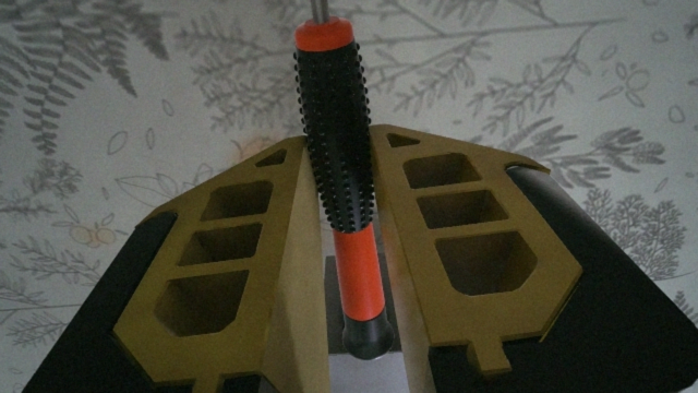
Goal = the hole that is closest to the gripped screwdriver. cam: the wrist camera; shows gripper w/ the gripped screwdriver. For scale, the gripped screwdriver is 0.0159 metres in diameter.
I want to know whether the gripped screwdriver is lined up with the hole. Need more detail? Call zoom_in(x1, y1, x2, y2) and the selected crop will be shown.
zoom_in(200, 113, 480, 393)
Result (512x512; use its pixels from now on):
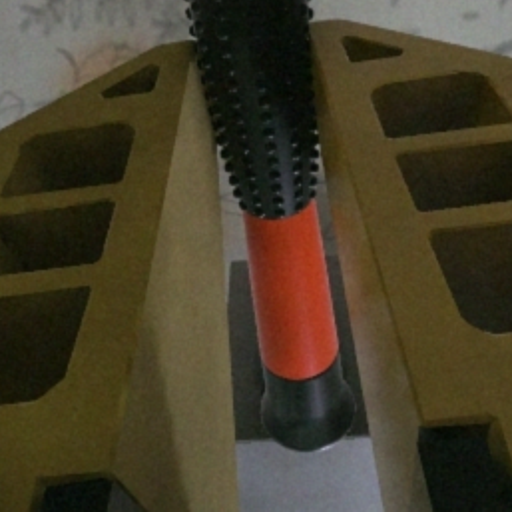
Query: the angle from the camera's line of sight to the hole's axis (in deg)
33°
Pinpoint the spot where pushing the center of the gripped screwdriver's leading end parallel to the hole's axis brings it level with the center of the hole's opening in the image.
(309, 415)
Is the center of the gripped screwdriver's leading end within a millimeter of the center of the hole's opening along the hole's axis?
yes
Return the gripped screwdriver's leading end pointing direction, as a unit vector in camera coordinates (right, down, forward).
[0.11, 0.79, 0.60]
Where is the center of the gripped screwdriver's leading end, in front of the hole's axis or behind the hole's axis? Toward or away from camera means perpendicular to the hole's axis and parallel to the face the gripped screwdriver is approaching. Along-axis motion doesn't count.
in front
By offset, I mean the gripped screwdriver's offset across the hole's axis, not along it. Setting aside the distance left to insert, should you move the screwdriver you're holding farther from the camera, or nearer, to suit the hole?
Farther
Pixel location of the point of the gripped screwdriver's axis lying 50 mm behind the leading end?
(275, 183)
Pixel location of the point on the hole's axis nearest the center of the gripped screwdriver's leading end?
(299, 365)
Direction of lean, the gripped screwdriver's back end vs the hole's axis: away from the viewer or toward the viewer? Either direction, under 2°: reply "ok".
away
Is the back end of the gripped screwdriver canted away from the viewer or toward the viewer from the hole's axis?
away
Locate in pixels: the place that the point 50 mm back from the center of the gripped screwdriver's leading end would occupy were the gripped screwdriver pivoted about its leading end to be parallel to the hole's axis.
(276, 210)
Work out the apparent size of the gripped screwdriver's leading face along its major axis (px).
94 px
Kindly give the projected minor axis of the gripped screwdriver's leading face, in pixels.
81 px
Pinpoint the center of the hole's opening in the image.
(299, 366)
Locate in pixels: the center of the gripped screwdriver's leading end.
(308, 414)
